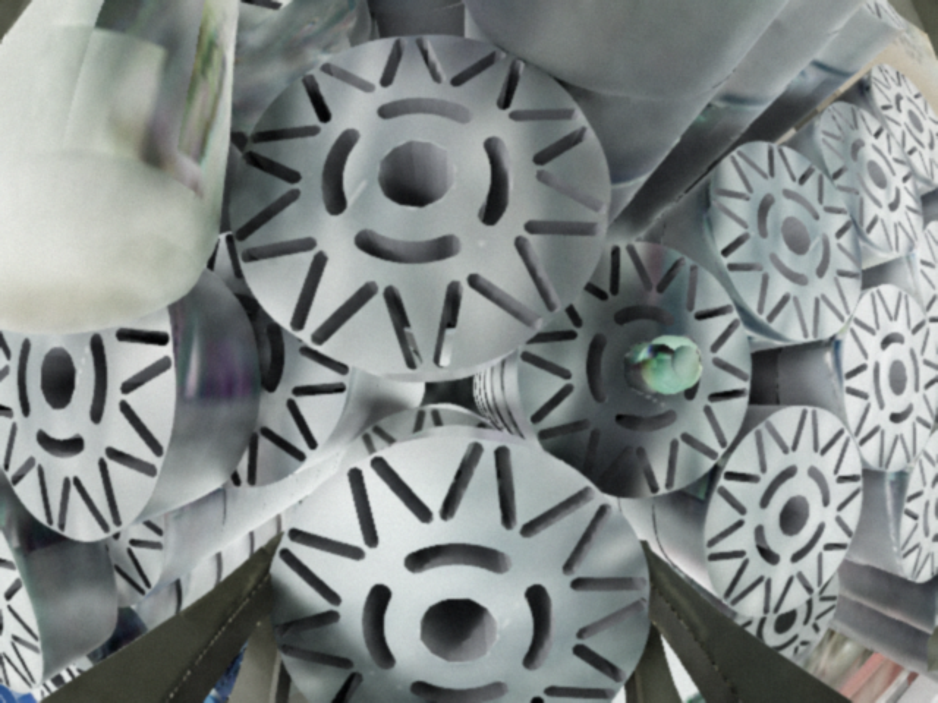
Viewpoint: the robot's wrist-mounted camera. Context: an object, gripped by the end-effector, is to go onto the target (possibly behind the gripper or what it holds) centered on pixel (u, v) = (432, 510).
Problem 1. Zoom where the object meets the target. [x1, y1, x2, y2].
[190, 223, 670, 703]
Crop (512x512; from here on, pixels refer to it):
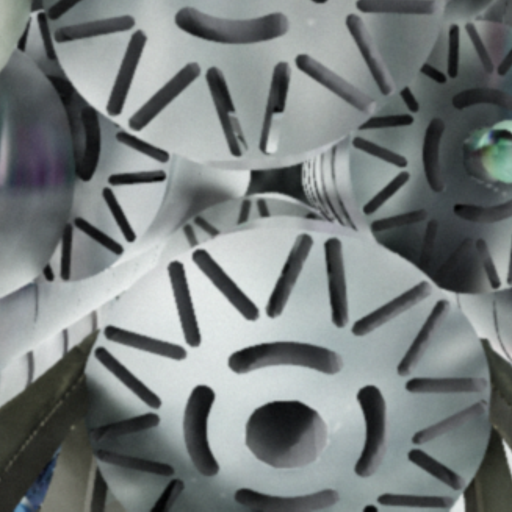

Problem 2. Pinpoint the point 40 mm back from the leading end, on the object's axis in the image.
(286,434)

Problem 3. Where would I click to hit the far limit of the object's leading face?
(272,480)

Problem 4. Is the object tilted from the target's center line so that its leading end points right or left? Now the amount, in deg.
Right, 0.8°

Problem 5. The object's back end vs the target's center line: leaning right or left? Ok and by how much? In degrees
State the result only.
Left, 0.8°

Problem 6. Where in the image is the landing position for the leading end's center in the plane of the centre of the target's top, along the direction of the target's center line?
(289,317)

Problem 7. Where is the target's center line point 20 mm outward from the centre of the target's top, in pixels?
(253,323)

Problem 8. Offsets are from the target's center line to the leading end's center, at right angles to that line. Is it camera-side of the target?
No.

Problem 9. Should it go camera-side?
Yes.

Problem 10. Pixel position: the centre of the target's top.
(258,306)

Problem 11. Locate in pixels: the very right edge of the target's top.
(368,318)

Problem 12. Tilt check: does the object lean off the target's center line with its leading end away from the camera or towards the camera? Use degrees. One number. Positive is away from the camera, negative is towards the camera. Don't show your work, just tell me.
1.1

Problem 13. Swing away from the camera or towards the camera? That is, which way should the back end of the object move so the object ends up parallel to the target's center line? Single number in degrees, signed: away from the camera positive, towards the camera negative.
1.1

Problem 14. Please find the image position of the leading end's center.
(289,361)

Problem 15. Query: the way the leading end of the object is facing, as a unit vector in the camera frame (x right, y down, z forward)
[0.00, 0.11, 0.99]
